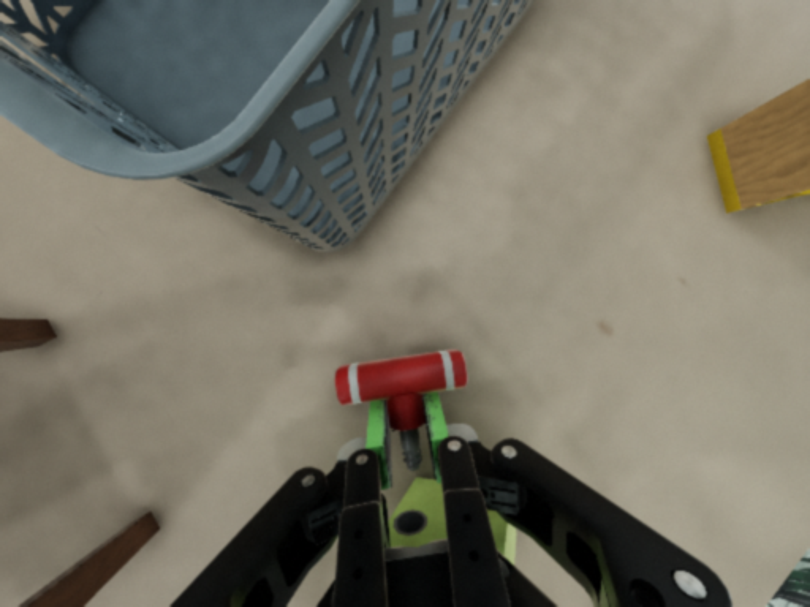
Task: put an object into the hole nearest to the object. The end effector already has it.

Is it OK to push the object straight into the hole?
No. Shift the object 4.8 mm left and 6.1 mm toward the camera. Then push it straight in.
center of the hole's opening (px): (410, 521)
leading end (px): (413, 468)
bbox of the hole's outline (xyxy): [396, 511, 424, 532]
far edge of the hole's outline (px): (409, 512)
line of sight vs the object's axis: 62°
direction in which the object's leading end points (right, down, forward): [0.13, 0.99, -0.02]
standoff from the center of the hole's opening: 21.7 mm
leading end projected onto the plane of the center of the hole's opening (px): (419, 511)
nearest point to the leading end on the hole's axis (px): (405, 476)
